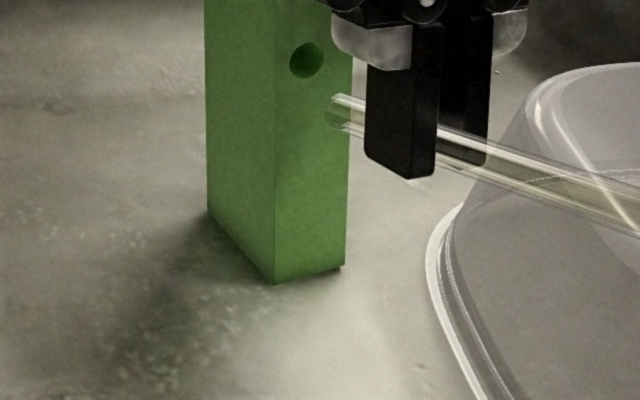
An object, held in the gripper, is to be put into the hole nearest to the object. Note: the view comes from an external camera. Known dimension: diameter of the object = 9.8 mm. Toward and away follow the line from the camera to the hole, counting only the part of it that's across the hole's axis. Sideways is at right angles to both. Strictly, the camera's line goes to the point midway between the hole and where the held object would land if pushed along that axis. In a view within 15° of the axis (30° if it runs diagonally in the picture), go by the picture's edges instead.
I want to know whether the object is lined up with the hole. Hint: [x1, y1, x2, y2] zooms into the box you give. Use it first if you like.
[250, 30, 410, 190]
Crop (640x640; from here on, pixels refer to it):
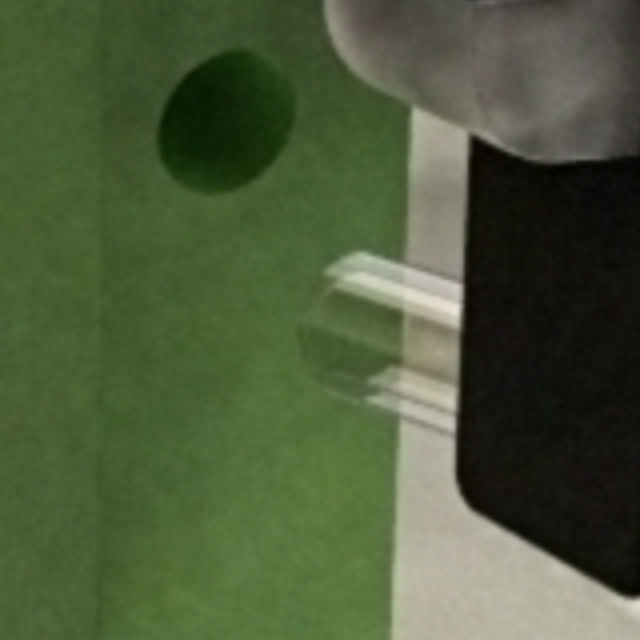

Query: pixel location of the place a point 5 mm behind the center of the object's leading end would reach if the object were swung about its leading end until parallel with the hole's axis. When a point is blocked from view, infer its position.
(399, 358)

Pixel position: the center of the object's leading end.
(361, 325)

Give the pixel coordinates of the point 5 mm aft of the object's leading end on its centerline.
(399, 338)

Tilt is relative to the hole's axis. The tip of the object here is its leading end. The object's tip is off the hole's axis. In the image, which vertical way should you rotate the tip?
Up

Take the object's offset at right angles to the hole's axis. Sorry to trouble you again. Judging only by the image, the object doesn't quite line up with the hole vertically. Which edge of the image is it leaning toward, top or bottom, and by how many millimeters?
Bottom, 4.5 mm

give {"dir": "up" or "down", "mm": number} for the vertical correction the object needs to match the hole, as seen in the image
{"dir": "up", "mm": 4.5}

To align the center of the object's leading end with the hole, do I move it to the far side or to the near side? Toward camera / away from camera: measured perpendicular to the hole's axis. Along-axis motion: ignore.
near side

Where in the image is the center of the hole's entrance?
(227, 122)

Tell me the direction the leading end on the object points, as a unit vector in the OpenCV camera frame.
[-0.49, -0.22, 0.84]

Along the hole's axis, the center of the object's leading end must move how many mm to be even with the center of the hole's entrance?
15.2 mm

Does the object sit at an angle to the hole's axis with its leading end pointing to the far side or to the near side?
far side

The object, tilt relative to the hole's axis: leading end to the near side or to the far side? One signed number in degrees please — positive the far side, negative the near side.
11

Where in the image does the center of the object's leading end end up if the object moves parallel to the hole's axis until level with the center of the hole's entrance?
(248, 229)

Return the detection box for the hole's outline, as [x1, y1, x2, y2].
[157, 49, 295, 194]

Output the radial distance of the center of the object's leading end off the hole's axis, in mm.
8.6
